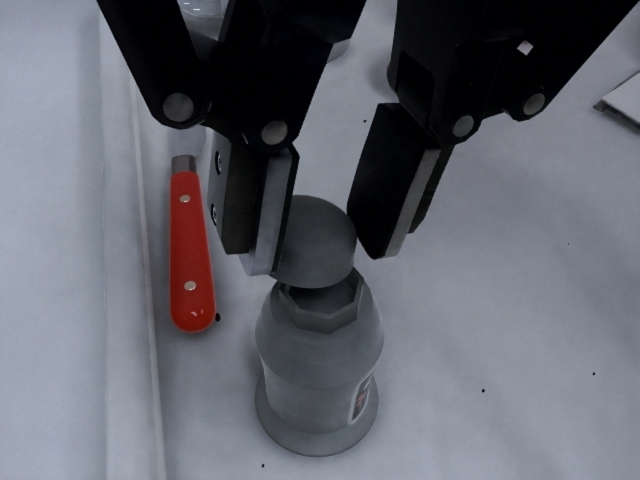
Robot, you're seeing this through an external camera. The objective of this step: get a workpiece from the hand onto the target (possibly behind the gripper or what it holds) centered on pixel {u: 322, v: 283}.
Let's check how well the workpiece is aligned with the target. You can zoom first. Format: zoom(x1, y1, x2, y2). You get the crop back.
zoom(190, 190, 400, 400)
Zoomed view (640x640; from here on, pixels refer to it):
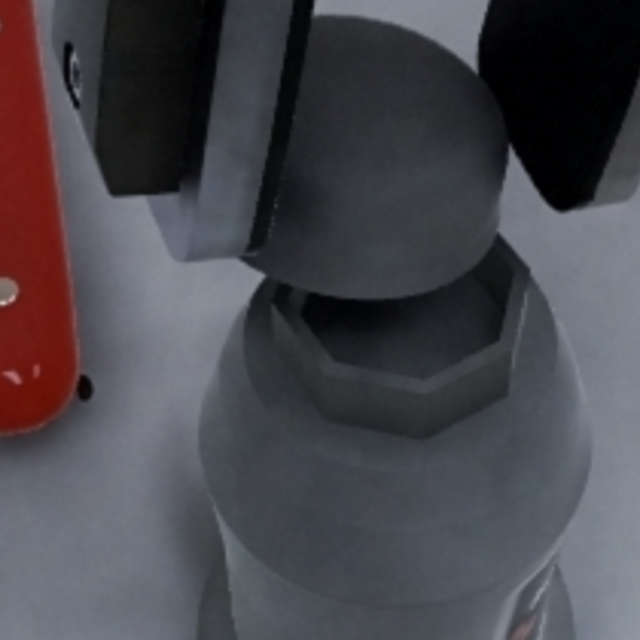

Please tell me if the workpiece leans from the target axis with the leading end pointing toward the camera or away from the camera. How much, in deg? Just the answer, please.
toward, 7°

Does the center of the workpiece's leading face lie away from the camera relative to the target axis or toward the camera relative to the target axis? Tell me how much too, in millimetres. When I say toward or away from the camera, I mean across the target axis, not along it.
away, 7 mm

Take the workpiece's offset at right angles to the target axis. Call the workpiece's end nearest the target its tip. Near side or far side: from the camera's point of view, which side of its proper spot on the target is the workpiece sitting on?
Far side
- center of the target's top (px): (402,285)
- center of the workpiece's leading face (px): (342,180)
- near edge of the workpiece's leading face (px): (340,297)
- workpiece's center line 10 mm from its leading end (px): (362,97)
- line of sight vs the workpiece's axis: 49°
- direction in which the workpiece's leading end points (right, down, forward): [-0.20, 0.74, 0.64]
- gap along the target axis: 6 mm
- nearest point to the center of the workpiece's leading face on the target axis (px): (405,243)
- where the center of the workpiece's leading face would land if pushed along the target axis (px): (342,223)
